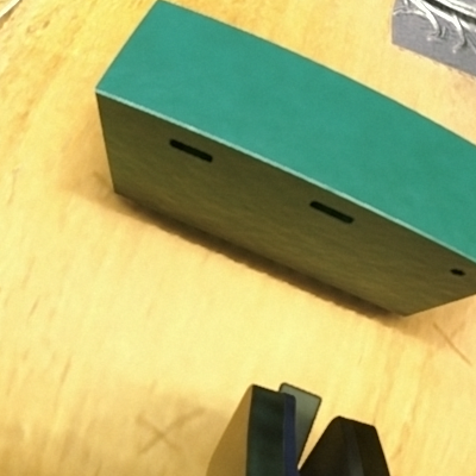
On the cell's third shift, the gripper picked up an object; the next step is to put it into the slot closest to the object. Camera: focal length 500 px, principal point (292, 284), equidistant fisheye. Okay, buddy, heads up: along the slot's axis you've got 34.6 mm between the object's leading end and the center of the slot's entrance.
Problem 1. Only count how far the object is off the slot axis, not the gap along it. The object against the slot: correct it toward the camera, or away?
away

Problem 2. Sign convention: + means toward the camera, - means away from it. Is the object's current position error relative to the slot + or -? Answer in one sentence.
The error is +.

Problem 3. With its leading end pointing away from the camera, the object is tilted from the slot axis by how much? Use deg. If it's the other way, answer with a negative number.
+1.0

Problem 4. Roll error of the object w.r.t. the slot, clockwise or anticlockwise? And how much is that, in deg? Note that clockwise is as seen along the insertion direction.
anticlockwise, 4.5°
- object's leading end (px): (302, 389)
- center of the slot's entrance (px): (331, 212)
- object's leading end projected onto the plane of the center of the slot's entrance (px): (361, 217)
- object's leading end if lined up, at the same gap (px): (271, 379)
